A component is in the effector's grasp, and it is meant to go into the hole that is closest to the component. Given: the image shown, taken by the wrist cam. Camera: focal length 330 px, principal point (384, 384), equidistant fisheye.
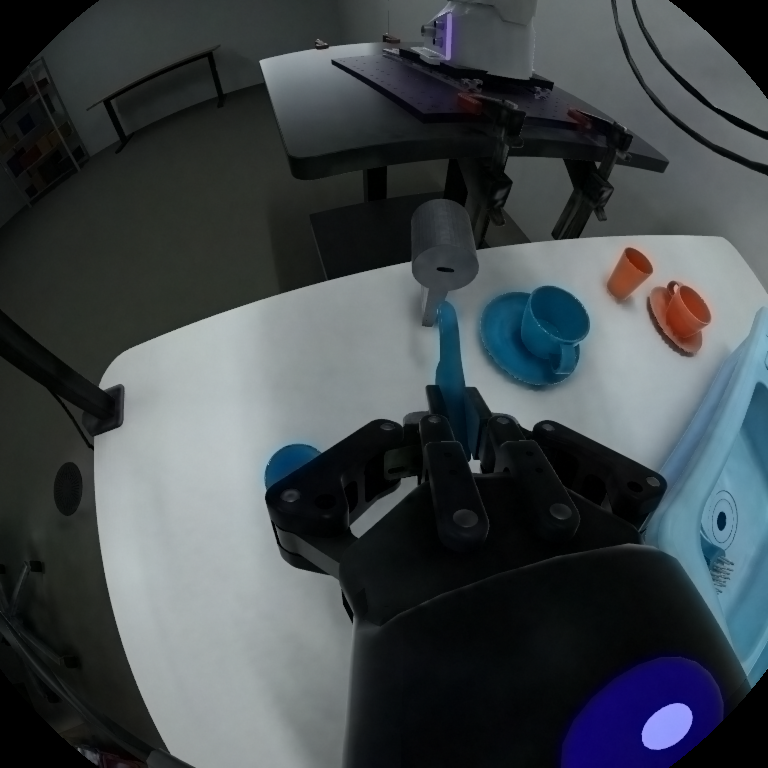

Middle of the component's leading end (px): (445, 302)
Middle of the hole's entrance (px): (445, 269)
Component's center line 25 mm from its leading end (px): (448, 331)
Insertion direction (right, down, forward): [0.05, -0.91, 0.41]
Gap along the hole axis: 3.37 cm
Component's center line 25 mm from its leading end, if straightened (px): (447, 334)
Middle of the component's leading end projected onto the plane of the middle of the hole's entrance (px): (442, 265)
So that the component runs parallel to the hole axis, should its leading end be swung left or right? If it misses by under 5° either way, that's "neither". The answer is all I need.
neither
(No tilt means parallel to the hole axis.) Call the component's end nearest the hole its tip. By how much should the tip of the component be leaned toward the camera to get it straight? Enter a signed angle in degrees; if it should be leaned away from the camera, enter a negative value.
7°
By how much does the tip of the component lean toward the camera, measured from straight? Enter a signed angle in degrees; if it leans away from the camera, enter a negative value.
-7°
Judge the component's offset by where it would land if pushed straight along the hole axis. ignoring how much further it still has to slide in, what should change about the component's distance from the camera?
make it farther
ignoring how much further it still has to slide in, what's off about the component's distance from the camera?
it's too close
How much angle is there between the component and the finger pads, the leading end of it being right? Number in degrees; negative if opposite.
1
